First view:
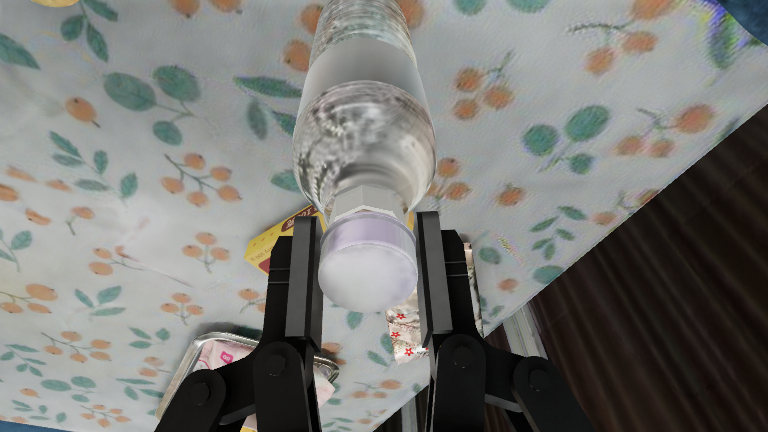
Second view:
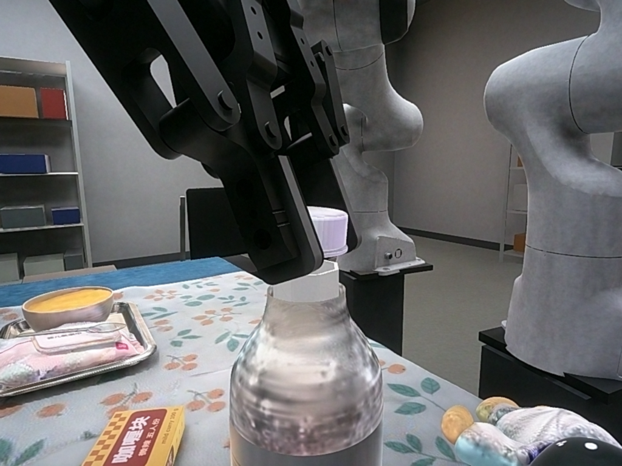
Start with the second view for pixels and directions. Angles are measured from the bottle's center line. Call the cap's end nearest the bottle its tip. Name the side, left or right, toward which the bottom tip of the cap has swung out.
left
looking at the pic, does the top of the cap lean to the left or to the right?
right
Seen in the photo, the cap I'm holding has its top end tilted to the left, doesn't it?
No
